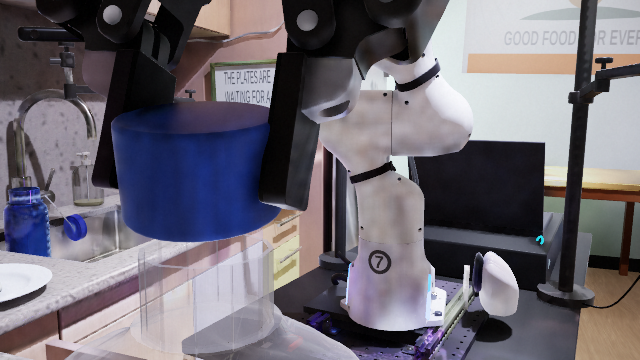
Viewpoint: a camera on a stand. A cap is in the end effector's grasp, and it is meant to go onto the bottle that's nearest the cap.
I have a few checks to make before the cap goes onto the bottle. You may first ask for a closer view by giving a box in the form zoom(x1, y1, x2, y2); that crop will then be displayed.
zoom(110, 30, 370, 290)
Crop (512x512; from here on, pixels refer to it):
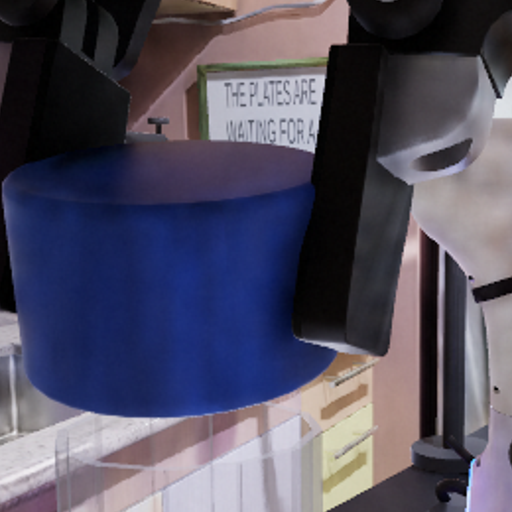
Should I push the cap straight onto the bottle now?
Not yet. Tilt the cap's back end 3° right and 11° to the far side, pivoting on its leading end. Then push it straight on.
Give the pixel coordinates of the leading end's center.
(187, 354)
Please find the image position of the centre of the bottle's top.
(190, 429)
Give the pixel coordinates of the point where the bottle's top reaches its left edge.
(52, 437)
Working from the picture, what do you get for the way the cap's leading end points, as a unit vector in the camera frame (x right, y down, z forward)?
[-0.01, 0.94, 0.33]
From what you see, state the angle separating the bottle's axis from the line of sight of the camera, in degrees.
75°
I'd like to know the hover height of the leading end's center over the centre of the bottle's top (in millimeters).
10.7 mm
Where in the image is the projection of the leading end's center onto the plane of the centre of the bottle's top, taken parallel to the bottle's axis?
(189, 430)
